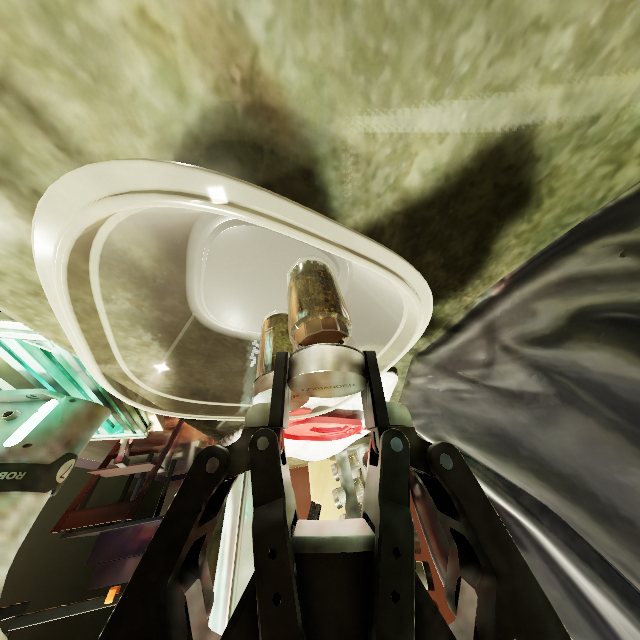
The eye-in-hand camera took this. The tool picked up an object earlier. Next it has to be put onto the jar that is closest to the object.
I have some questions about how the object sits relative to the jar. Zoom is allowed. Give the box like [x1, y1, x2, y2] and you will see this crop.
[260, 270, 390, 400]
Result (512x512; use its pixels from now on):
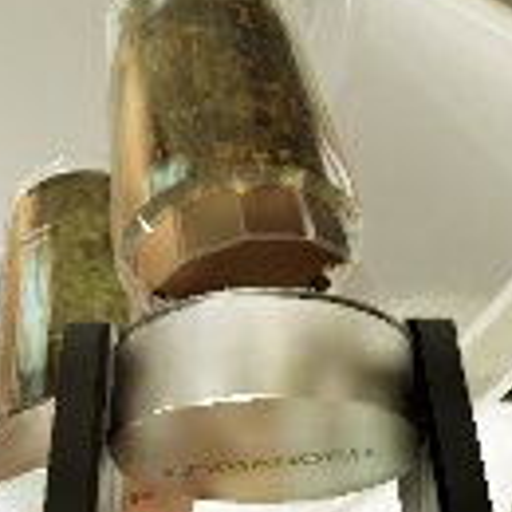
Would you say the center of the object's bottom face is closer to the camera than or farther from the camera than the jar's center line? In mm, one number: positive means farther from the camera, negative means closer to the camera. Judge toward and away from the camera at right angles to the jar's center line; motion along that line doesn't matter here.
2.1
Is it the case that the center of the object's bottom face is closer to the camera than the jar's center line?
No
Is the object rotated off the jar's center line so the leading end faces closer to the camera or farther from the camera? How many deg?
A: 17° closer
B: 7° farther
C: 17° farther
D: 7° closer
D
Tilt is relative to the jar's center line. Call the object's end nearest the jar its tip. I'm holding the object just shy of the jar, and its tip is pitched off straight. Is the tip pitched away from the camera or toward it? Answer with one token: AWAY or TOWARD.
TOWARD
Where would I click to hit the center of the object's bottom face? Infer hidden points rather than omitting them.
[263, 362]
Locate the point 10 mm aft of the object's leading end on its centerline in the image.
[266, 429]
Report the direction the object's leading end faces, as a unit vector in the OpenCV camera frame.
[-0.02, -0.80, 0.61]
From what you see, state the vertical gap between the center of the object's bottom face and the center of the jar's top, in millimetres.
6.6 mm
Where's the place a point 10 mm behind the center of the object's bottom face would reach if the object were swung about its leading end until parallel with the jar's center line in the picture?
[275, 424]
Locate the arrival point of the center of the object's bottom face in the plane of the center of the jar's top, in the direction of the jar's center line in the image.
[256, 325]
